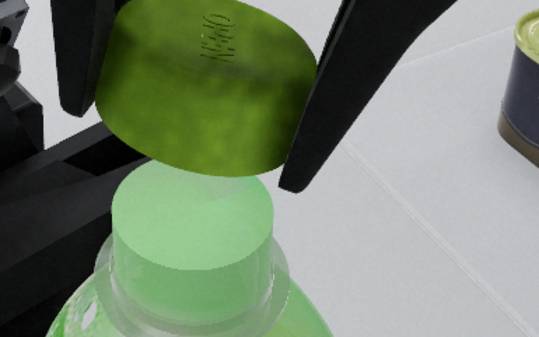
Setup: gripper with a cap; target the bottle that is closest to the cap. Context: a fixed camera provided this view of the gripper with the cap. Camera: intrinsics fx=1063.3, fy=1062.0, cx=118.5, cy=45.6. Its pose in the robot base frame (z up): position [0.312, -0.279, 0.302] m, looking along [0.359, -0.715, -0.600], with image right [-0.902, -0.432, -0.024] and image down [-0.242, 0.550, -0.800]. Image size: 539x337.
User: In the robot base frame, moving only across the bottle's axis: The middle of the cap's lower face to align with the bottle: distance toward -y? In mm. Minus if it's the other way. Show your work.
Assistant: Move to the right ≈ -0.1 mm, along [-0.93, -0.37, 0.00]
Move further from the camera ≈ 0.4 mm, along [0.37, -0.93, 0.00]
y: -0.1 × -0.37 + 0.4 × -0.93 = -0.3 mm
=> 0.3
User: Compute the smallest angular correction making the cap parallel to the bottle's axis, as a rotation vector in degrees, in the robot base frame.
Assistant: [-14, 8, 0]
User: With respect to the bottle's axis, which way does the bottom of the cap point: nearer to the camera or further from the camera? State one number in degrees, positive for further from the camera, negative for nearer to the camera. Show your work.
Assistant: If it were straight, the cap would be seen about 49° from end-on
It's seen about 60° from end-on
Its top leans 60 - 49 = 11° further from the camera, so its bottom points nearer to the camera
=> -11
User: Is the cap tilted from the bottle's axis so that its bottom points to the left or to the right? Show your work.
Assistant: Bottom at (195, 115)
10 mm back along its center line: (212, 57)
If it were straight, that would be at (196, 62)
The difference has a component of 15.4 px to the right
At about 7.06 px/mm, that's 15.4 / 7.06 = 2.2 mm
Its top leans asin(2.2 / 10) = 13° that way, so its bottom points to the left
=> Left
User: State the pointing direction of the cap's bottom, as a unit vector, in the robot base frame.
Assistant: [0.14, 0.24, -0.96]
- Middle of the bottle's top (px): (192, 207)
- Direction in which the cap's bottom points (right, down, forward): [-0.21, 0.87, 0.45]
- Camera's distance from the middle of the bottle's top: 17.1 cm
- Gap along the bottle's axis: 19.5 mm
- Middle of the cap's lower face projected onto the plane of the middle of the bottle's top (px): (192, 209)
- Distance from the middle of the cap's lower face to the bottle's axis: 0.4 mm
